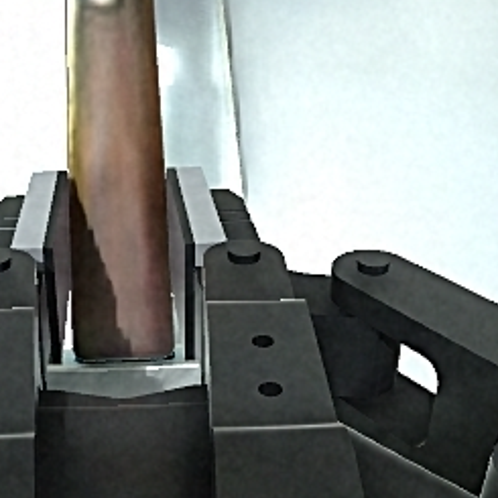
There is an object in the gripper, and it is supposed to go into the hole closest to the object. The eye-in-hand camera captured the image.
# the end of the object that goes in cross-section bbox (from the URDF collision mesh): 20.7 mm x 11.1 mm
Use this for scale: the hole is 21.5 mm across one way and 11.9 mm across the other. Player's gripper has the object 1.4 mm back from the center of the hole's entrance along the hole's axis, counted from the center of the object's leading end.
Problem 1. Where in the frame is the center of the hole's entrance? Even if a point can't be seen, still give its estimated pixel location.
(124, 356)
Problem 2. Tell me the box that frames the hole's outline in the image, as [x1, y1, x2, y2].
[72, 348, 176, 363]
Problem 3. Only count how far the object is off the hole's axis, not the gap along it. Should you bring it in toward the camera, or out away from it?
Out away from it
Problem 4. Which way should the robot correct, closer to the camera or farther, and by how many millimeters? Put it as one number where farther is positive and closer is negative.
+7.3 mm
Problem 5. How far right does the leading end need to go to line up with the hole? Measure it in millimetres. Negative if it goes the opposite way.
0.1
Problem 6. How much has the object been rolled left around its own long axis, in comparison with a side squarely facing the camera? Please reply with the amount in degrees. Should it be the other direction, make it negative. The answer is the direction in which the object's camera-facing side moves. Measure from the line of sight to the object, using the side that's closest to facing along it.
1
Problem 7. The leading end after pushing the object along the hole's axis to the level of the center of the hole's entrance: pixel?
(124, 363)
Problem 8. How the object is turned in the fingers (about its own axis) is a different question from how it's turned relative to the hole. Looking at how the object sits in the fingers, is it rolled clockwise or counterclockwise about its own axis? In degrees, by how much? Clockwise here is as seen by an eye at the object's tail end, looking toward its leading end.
1° clockwise
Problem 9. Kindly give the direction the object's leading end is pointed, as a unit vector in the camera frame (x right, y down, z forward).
[0.04, 0.99, -0.13]
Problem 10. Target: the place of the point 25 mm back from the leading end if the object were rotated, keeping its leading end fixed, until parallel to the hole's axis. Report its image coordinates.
(118, 236)
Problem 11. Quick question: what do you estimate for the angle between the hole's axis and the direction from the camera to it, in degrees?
78
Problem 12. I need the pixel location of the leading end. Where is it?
(124, 356)
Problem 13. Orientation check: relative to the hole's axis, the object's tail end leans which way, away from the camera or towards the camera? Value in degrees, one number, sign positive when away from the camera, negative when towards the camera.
0
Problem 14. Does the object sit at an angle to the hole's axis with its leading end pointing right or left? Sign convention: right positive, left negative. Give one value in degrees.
0
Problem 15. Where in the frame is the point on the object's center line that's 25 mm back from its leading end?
(119, 236)
